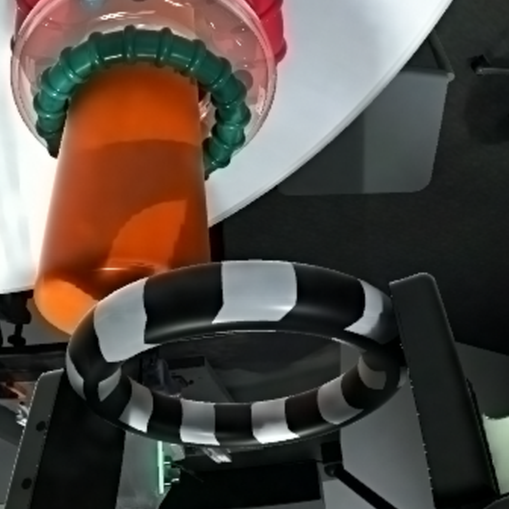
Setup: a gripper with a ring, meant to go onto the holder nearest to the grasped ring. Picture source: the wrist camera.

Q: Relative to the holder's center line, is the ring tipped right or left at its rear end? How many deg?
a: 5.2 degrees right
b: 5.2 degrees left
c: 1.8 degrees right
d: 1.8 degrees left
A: d
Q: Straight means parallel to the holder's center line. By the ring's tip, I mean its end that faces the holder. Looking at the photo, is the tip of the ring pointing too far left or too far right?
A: It's pointing too far right.
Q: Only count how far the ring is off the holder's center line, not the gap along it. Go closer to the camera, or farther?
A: Farther.
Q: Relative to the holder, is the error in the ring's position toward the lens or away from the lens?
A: Toward the lens
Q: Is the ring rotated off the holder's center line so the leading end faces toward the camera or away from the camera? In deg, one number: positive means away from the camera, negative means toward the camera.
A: 5.1
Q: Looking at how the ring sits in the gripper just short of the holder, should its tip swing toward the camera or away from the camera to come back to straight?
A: Its tip should swing 5.1° toward the camera.
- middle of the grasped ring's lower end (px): (238, 349)
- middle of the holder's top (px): (123, 315)
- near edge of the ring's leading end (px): (255, 251)
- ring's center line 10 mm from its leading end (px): (241, 400)
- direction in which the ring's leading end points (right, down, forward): [-0.04, -0.69, 0.72]
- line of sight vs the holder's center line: 63.6 degrees
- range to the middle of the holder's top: 12.6 cm
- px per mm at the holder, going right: 4.5
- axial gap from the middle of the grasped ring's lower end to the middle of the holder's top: 16.6 mm
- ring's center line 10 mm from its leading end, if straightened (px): (242, 402)
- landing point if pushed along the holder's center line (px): (231, 271)
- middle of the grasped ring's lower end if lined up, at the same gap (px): (121, 385)
